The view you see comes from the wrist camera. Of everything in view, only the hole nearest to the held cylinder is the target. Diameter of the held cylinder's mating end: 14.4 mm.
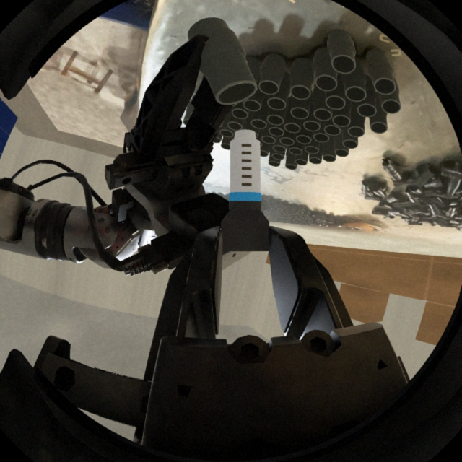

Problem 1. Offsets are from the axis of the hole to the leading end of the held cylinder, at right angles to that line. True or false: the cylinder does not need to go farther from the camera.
True

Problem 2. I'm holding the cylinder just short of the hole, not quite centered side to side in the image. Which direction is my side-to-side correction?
Rightward.

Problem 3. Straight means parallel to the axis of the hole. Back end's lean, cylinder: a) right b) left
b

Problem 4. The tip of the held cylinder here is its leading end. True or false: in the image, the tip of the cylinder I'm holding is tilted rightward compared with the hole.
True

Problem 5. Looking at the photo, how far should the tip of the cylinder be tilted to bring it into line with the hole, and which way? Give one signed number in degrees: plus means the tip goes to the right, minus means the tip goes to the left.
-19°
